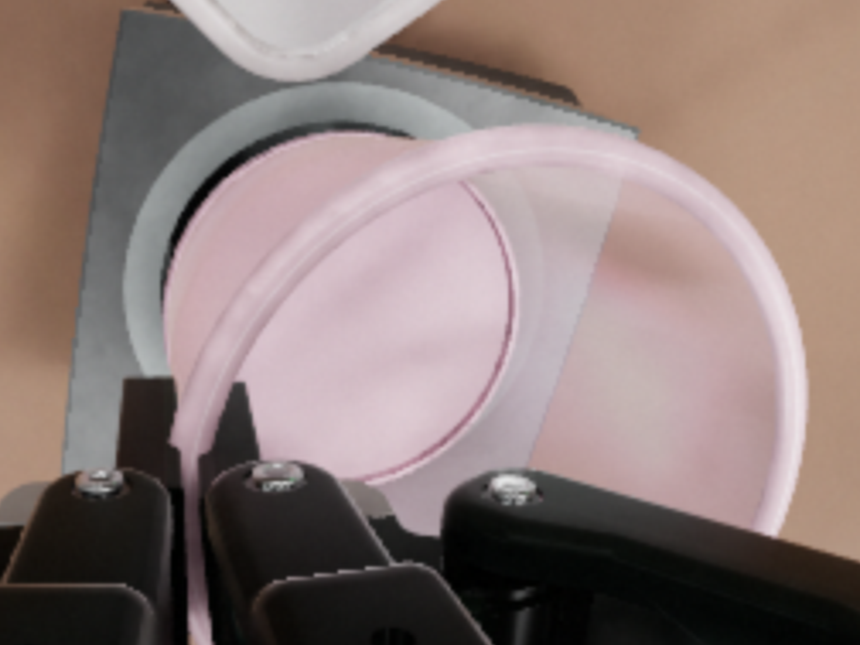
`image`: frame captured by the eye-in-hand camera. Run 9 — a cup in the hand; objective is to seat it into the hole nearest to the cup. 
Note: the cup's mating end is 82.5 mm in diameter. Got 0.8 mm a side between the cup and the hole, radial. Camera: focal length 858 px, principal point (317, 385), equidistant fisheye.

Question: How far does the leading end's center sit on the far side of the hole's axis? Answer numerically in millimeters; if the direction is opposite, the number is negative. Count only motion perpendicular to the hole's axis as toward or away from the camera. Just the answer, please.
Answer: 0.4
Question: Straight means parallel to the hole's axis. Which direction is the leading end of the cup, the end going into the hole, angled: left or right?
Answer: left
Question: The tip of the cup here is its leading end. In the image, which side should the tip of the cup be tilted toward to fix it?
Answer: Right
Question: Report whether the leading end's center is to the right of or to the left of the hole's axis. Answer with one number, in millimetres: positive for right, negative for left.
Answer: 0.8
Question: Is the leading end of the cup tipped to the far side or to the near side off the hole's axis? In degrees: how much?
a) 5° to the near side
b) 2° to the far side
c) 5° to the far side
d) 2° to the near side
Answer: c
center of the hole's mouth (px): (338, 298)
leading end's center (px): (346, 315)
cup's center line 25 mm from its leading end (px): (378, 345)
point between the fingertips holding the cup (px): (184, 449)
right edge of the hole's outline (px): (508, 253)
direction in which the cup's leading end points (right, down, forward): [-0.22, -0.31, 0.93]
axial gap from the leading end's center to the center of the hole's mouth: 10.6 mm
